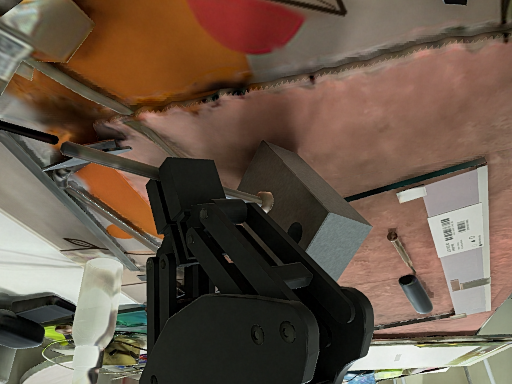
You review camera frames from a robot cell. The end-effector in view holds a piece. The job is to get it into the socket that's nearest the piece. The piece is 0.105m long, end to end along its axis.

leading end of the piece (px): [268, 203]
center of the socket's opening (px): [294, 234]
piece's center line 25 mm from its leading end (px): [213, 188]
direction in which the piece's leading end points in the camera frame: [0.83, 0.25, 0.51]
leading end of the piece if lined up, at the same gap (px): [261, 225]
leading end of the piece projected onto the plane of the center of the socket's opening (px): [300, 214]
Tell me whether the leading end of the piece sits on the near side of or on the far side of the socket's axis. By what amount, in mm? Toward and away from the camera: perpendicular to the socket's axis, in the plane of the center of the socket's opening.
0 mm
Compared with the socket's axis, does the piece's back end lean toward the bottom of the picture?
yes
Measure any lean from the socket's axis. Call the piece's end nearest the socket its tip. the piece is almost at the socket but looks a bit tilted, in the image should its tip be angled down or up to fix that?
its tip should be angled down.
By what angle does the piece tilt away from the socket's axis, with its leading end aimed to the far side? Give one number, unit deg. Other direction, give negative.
2
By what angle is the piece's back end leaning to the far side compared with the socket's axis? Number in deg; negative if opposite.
-2
